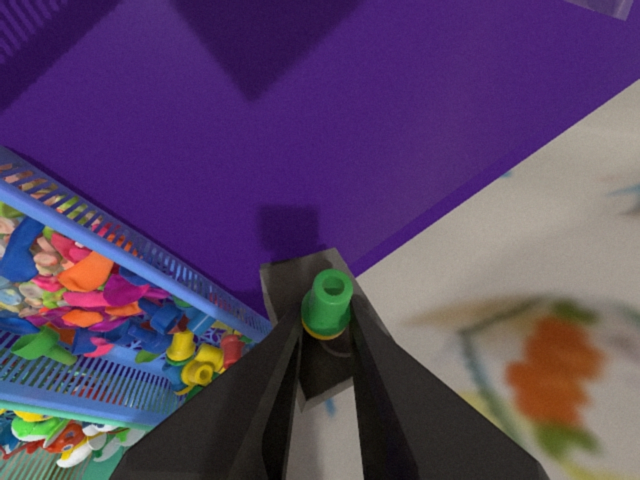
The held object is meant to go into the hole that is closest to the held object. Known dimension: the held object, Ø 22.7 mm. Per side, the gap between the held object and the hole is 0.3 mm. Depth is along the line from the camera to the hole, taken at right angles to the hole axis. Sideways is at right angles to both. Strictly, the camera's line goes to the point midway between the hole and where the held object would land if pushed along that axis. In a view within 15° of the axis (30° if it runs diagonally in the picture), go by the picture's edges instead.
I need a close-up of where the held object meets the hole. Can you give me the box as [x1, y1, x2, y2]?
[260, 250, 390, 380]
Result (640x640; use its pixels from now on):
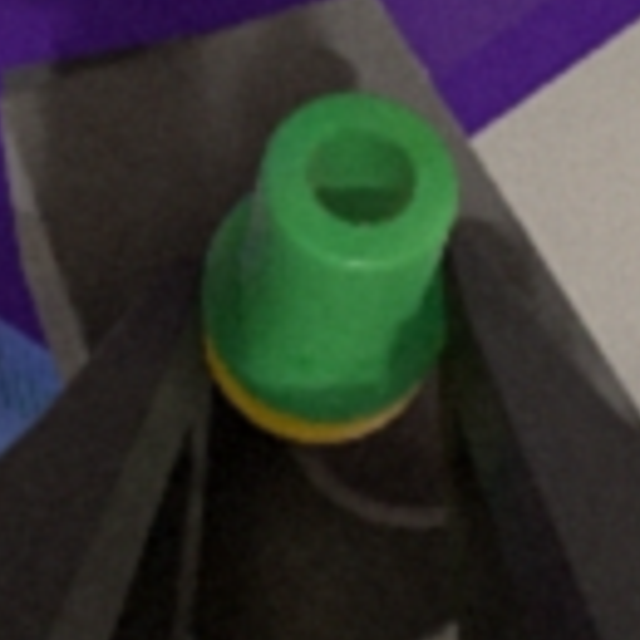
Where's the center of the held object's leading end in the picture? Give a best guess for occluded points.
(317, 323)
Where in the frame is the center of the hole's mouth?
(403, 385)
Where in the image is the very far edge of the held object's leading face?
(356, 225)
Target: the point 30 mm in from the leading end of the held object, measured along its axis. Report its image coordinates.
(358, 182)
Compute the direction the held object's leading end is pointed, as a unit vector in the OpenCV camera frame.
[-0.09, 0.61, 0.78]
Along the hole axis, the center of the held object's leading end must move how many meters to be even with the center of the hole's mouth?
0.0067 m
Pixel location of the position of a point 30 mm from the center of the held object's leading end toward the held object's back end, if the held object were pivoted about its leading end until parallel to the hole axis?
(362, 160)
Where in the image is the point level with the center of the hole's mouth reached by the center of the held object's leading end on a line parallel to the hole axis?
(309, 351)
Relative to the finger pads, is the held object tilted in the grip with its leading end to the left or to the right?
left
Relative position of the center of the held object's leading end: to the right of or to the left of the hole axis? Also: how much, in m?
left, 0.0100 m
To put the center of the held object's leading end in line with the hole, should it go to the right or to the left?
right
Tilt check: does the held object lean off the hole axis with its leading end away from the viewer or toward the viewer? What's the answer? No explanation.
away
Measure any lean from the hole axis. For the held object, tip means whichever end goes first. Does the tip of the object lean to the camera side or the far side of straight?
It leans to the far side, by 4°.
